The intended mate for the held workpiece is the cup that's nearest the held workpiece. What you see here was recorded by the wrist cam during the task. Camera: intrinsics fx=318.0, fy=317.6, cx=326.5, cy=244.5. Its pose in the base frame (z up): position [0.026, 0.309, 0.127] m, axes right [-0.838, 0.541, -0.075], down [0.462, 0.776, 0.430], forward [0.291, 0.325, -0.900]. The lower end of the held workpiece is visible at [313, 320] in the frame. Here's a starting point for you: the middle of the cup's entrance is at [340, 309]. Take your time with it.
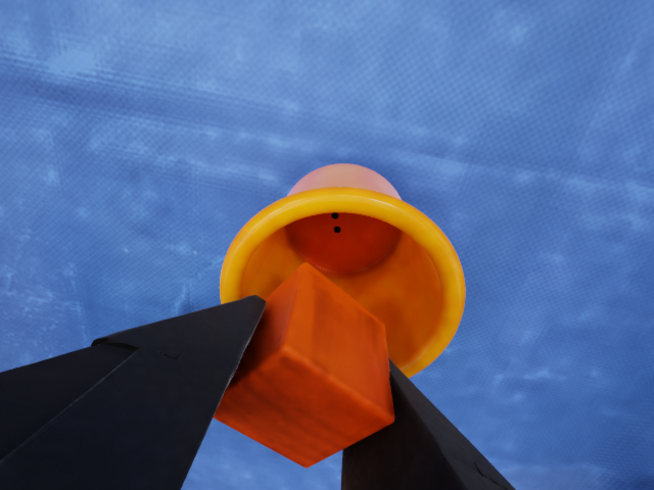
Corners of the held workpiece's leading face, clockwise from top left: [242, 318], [305, 259], [385, 321], [318, 369]
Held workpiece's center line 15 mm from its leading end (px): [304, 371]
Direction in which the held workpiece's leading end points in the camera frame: [0.07, -0.49, 0.87]
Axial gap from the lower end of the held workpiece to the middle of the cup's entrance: 0.12 cm
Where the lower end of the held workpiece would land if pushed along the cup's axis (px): [313, 317]
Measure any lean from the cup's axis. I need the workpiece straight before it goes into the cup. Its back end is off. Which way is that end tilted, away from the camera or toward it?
Away from the camera.
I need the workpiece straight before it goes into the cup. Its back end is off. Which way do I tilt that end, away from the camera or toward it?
Toward the camera.
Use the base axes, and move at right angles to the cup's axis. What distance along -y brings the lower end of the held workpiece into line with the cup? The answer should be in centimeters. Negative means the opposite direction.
-0.15
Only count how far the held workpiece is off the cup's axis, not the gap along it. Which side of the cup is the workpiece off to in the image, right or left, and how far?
Left, 6.5 mm
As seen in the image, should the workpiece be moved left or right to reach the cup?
Right
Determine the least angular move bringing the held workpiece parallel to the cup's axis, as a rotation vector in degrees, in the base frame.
[3, -2, 0]
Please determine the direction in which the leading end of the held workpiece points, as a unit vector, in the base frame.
[-0.03, -0.05, -1.00]
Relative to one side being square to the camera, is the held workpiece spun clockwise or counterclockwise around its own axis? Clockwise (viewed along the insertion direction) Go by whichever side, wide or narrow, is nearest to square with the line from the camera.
Clockwise
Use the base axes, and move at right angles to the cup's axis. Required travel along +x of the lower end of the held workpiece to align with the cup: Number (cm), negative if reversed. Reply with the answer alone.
-0.71
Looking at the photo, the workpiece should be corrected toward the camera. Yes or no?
Yes
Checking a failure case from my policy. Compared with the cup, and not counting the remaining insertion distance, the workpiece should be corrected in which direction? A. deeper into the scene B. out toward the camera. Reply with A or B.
B
